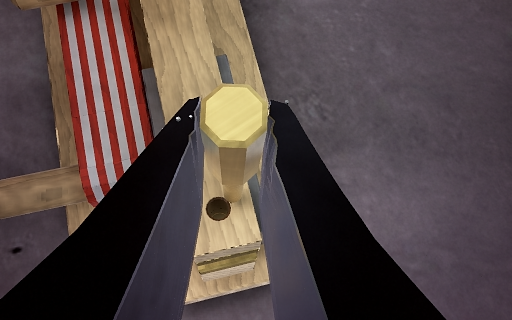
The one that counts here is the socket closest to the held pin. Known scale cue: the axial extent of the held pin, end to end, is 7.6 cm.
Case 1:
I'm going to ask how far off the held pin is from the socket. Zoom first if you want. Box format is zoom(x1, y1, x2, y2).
zoom(180, 140, 280, 240)
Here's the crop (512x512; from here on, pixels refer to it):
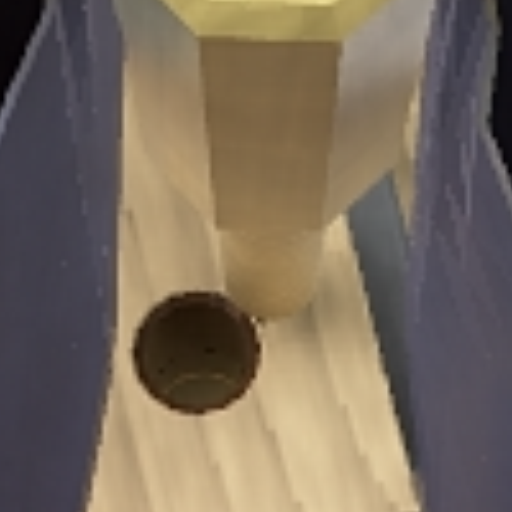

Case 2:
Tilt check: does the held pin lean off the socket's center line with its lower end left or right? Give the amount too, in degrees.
Right, 0.3°

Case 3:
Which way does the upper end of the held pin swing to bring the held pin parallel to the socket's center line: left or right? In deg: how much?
Right, 0.3°

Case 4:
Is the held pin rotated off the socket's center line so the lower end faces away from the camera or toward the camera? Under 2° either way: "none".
Away

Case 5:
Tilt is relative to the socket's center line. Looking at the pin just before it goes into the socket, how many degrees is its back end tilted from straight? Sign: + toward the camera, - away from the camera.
+6.0°

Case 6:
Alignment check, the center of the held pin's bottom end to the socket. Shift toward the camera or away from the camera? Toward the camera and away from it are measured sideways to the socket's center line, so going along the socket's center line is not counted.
Toward

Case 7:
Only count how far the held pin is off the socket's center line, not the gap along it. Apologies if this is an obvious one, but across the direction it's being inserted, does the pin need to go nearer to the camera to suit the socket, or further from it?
nearer

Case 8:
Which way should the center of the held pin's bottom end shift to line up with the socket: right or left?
Left

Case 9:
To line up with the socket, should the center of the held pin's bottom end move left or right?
Left
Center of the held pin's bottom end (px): (271, 275)
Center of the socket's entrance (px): (197, 351)
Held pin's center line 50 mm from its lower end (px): (273, 66)
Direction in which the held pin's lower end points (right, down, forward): [-0.05, 0.24, 0.97]
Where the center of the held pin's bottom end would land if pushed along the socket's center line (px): (271, 279)
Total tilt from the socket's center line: 6.0°
